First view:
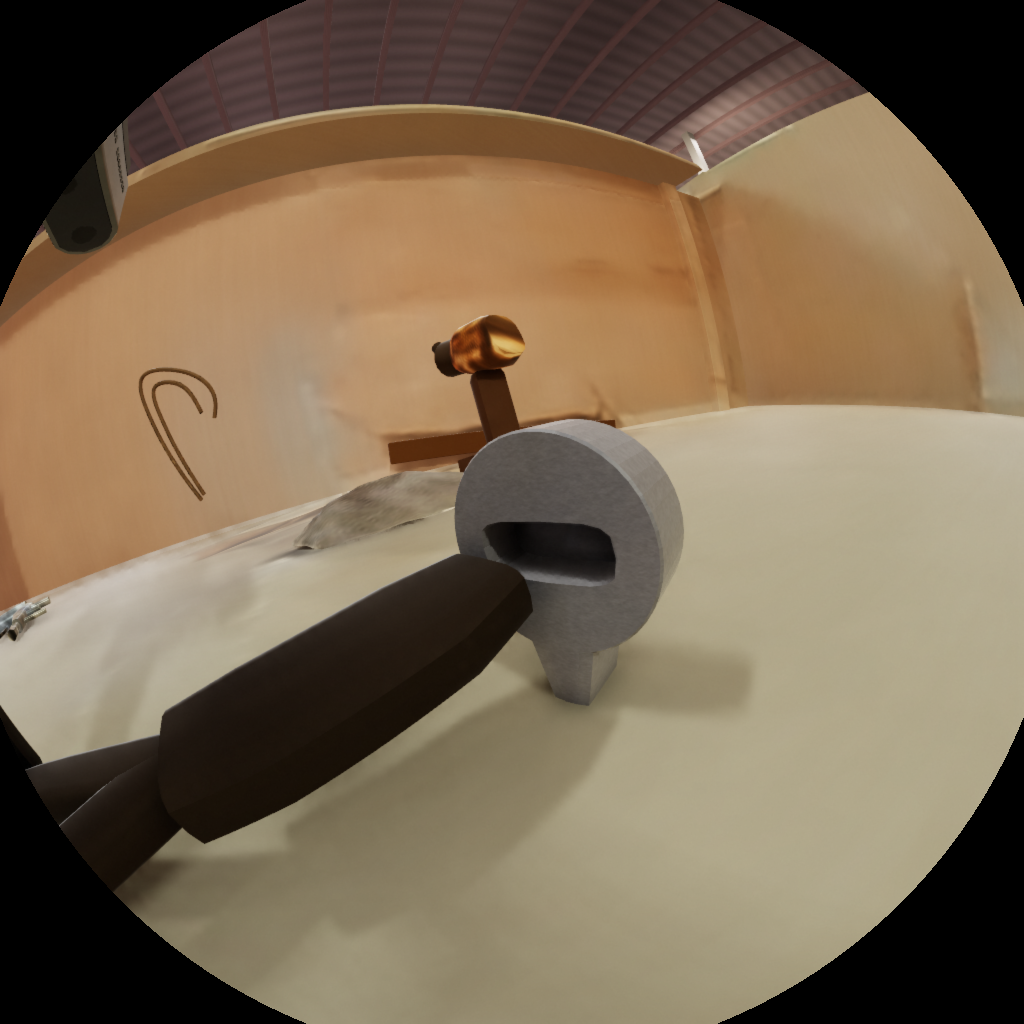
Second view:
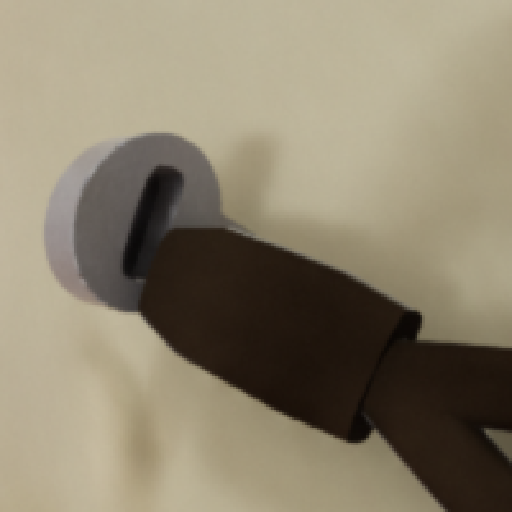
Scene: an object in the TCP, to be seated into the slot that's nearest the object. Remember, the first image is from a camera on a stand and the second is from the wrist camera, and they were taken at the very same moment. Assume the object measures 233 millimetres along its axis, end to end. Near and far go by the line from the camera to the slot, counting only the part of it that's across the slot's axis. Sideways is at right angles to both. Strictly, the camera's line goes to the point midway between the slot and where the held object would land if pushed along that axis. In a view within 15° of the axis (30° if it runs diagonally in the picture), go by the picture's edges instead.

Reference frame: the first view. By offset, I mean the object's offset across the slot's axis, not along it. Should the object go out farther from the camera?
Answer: No
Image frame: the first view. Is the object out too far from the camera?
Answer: Yes
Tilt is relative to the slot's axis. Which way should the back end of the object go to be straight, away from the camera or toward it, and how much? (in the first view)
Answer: Toward the camera, 8 degrees.
